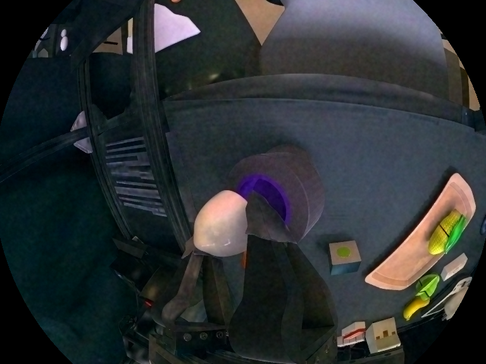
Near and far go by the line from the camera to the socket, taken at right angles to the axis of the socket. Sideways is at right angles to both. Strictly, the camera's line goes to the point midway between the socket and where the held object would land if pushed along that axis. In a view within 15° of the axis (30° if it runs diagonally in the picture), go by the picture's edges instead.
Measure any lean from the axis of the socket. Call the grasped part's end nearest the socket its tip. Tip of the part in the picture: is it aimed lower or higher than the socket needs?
higher
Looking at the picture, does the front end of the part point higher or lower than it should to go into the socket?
higher
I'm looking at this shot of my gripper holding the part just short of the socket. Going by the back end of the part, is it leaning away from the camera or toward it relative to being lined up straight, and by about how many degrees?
Away from the camera, 8°
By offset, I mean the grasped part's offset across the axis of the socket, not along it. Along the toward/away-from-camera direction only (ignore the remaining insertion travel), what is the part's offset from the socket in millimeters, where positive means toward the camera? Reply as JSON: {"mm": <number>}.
{"mm": -5}
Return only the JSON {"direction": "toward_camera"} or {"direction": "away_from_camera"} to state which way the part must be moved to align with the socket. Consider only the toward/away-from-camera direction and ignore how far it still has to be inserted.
{"direction": "toward_camera"}
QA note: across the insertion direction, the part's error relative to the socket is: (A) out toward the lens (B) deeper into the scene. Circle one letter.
B
